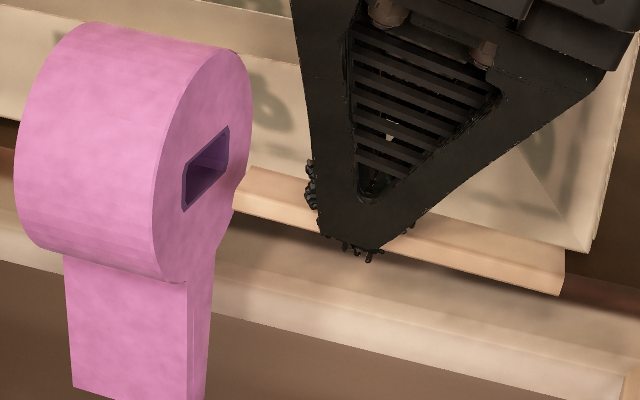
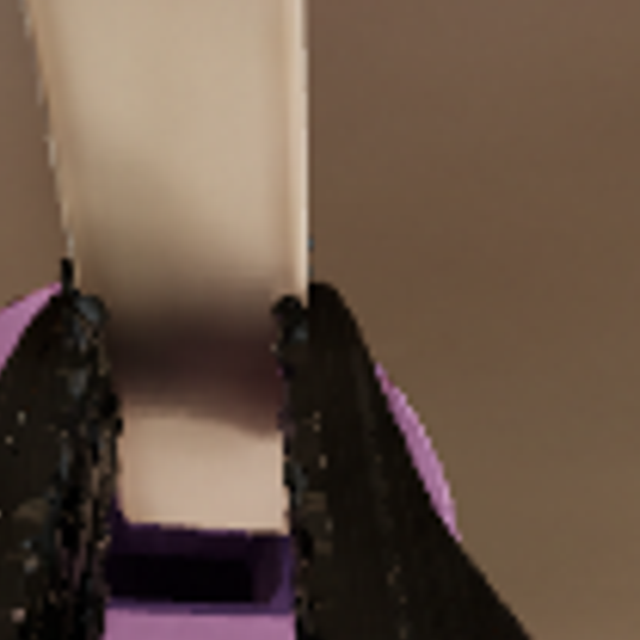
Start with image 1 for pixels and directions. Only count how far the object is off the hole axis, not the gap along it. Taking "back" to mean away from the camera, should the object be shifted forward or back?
back
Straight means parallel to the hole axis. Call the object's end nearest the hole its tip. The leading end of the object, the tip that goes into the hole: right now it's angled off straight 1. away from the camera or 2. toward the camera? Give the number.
2
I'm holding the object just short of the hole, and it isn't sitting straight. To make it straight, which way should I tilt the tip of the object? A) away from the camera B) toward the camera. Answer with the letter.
A
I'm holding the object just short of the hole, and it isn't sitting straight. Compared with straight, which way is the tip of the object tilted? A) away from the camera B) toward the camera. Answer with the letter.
B
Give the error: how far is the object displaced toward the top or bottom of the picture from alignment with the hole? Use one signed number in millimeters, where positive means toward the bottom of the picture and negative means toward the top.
+2.5 mm
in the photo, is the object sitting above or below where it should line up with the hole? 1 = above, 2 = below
2
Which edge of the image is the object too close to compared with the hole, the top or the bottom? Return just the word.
bottom
